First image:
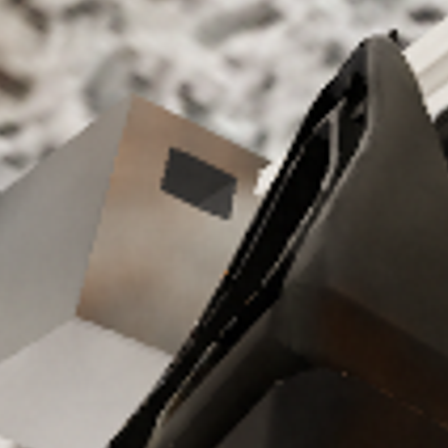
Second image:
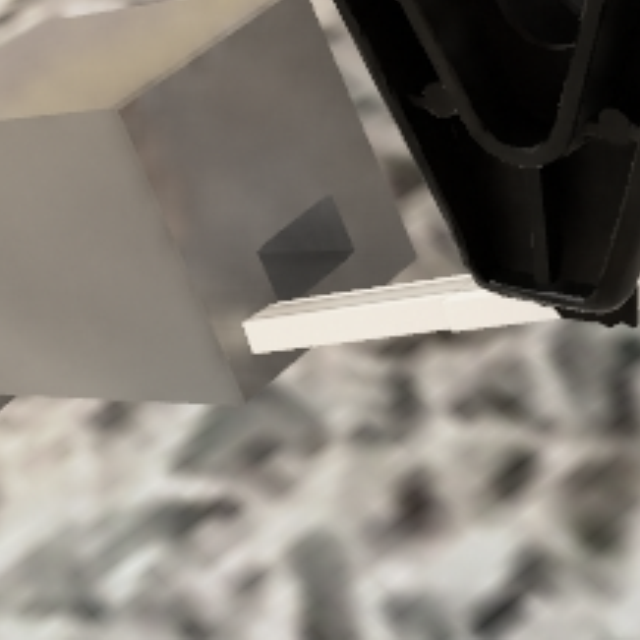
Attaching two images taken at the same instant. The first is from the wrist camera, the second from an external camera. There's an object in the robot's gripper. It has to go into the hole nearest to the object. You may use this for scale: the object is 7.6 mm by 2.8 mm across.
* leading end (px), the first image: [271, 192]
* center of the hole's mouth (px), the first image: [199, 183]
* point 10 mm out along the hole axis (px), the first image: [241, 156]
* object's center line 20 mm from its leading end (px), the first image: [343, 138]
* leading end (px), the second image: [261, 328]
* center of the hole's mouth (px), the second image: [306, 251]
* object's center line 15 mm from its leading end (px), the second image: [387, 311]
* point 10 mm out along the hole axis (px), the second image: [383, 248]
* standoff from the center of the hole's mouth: 1.9 mm
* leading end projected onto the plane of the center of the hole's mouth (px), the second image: [246, 328]
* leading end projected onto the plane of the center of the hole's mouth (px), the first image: [263, 197]

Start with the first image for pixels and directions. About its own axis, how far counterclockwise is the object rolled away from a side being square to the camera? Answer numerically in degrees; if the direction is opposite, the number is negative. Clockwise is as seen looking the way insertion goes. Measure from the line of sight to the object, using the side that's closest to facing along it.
32

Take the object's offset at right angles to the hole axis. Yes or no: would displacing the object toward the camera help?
Yes

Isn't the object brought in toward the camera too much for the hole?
No

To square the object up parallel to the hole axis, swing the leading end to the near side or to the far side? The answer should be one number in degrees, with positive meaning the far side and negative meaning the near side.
-7

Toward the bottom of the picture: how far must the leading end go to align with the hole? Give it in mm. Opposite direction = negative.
-6.1

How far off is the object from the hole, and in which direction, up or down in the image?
6.1 mm down

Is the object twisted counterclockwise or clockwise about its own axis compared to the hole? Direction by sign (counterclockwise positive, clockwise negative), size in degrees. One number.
-8

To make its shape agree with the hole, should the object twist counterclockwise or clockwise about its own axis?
counterclockwise

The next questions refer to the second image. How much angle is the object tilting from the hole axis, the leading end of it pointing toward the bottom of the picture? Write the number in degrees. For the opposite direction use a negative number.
6

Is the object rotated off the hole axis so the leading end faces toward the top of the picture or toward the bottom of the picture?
down
